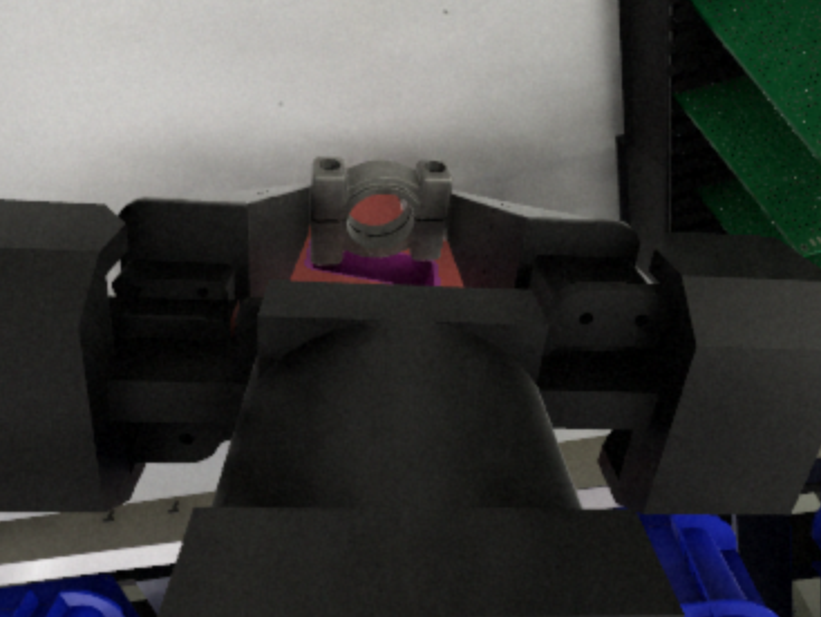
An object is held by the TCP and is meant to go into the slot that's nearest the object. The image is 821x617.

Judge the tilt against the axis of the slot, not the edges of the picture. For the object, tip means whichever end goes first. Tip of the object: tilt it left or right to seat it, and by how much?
Left by 9°

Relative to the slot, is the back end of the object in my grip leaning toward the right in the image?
No

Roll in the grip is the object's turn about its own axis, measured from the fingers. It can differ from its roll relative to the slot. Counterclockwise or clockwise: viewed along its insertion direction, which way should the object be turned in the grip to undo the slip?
It should be turned clockwise in the grip.

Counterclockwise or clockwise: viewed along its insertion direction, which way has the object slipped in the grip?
It has slipped counterclockwise in the grip.

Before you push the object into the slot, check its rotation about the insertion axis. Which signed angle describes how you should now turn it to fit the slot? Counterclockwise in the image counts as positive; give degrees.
-8°

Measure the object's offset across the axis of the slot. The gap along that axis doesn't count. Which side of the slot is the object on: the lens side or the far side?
the lens side

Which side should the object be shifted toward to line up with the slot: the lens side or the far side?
the far side
